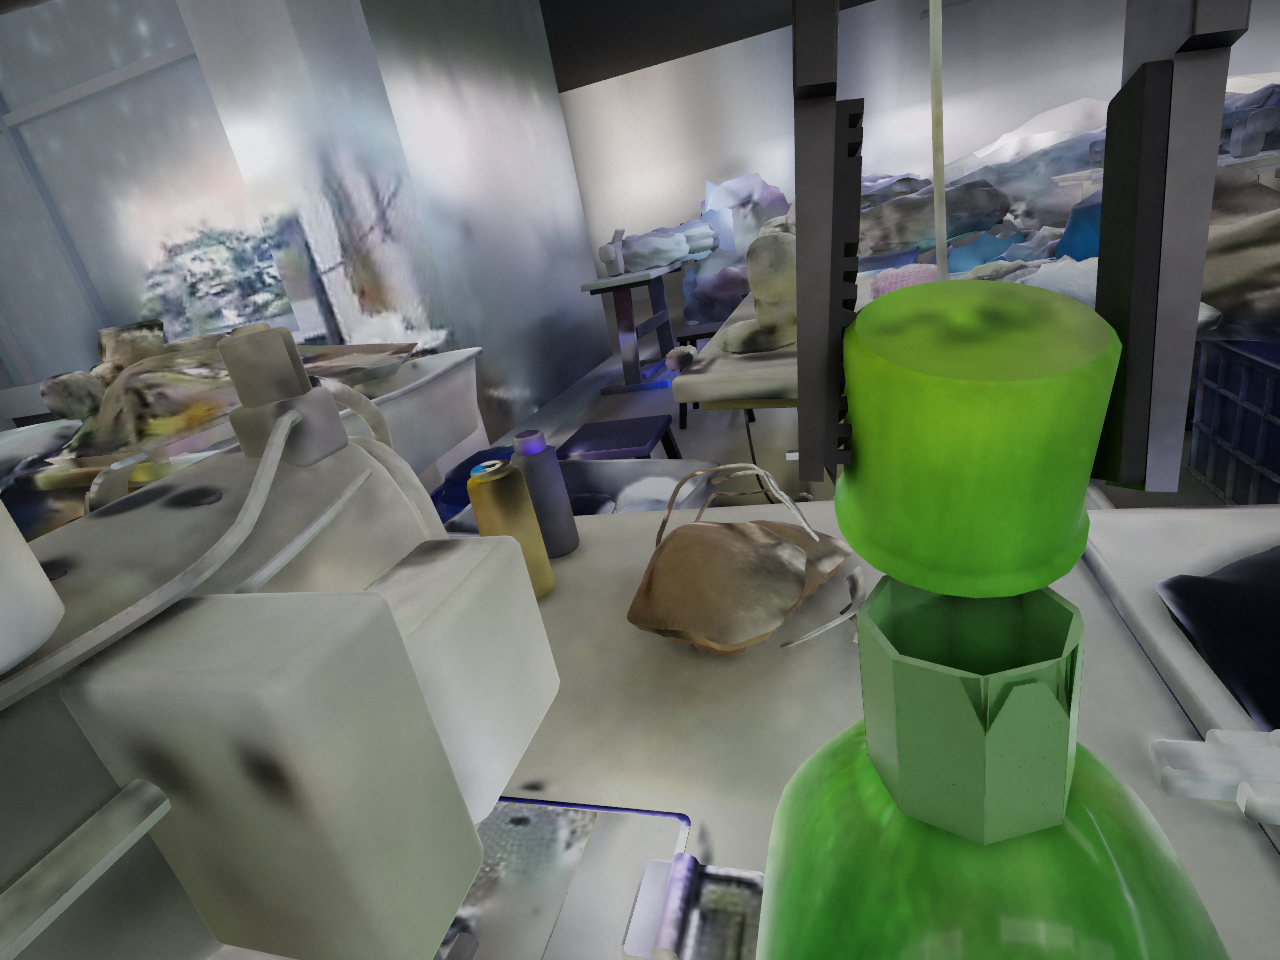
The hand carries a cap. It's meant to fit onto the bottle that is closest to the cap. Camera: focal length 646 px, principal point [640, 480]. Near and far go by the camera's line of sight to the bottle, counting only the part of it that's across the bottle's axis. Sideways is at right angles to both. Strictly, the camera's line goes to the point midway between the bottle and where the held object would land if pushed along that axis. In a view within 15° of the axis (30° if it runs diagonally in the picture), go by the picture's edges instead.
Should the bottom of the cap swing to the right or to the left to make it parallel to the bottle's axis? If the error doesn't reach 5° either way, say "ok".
right

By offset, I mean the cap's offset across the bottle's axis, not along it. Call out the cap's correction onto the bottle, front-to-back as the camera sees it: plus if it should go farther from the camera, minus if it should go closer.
-14.6 mm

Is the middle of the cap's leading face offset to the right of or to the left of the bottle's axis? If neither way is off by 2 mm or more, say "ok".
ok

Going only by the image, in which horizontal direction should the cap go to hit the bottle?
Rightward

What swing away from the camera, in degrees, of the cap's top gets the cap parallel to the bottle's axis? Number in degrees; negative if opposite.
15

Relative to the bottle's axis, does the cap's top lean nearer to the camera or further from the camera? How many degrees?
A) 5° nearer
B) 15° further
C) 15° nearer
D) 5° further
C

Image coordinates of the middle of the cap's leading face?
[951, 514]

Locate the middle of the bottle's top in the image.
[964, 613]

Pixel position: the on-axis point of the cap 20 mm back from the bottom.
[973, 412]

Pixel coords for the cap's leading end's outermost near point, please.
[946, 599]

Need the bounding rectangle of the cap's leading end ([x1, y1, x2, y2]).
[834, 446, 1084, 601]

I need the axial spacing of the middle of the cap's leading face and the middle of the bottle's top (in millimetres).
9.2 mm

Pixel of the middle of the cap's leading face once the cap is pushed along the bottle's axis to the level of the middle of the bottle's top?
[952, 562]

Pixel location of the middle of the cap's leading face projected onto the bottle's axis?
[964, 559]

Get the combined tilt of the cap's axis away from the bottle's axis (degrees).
18°
